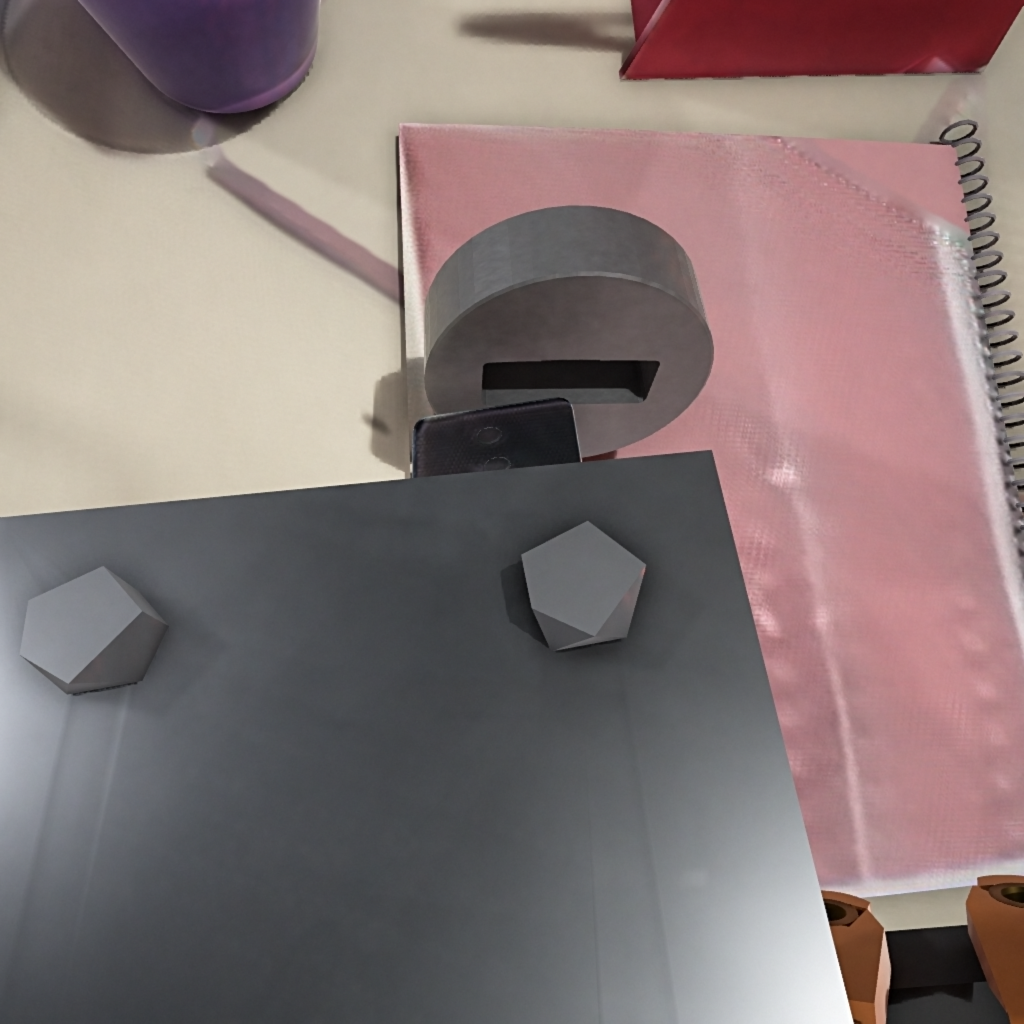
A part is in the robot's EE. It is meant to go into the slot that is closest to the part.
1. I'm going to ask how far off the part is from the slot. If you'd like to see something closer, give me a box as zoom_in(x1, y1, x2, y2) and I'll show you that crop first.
zoom_in(230, 60, 820, 650)
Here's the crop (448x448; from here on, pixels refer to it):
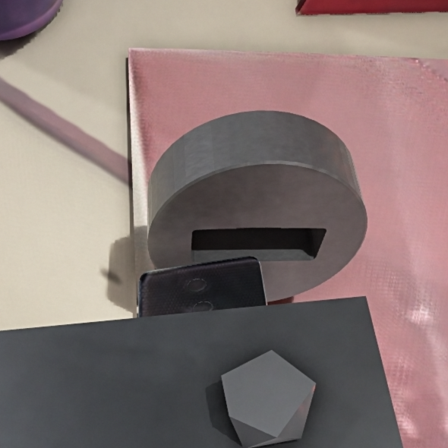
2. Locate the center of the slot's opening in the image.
(257, 245)
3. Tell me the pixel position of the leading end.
(200, 275)
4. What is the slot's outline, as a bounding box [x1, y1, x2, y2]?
[190, 226, 328, 262]
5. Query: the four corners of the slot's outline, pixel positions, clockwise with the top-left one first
(191, 228), (328, 226), (316, 260), (190, 262)
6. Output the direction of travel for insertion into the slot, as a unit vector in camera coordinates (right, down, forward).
[-0.06, -0.87, 0.49]
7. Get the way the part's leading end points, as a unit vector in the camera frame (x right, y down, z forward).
[-0.07, -0.81, 0.58]
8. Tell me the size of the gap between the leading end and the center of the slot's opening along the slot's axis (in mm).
8.3
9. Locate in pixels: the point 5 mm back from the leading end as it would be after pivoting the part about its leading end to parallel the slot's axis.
(201, 286)
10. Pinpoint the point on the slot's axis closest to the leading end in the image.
(259, 263)
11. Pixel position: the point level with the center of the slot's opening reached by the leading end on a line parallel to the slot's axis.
(199, 257)
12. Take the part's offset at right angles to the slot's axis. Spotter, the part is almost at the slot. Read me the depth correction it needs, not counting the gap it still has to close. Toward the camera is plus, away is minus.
+3.5 mm
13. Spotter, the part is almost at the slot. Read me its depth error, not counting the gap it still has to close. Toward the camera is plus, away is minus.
-3.5 mm
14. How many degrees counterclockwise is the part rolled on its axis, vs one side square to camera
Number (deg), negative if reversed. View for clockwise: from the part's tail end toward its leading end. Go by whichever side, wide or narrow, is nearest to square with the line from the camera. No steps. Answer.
6
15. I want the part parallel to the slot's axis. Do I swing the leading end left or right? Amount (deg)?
1 deg right
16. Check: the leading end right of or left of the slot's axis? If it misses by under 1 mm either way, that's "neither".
left
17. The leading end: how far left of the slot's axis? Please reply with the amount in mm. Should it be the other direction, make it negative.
21.5
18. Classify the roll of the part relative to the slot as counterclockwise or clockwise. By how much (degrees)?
11 deg counterclockwise
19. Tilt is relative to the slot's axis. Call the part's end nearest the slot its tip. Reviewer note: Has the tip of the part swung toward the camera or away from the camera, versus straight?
The tip has swung 6° away from the camera.
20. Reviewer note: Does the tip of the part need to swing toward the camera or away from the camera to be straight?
The tip needs to swing 6° toward the camera.
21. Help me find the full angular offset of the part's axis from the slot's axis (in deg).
6
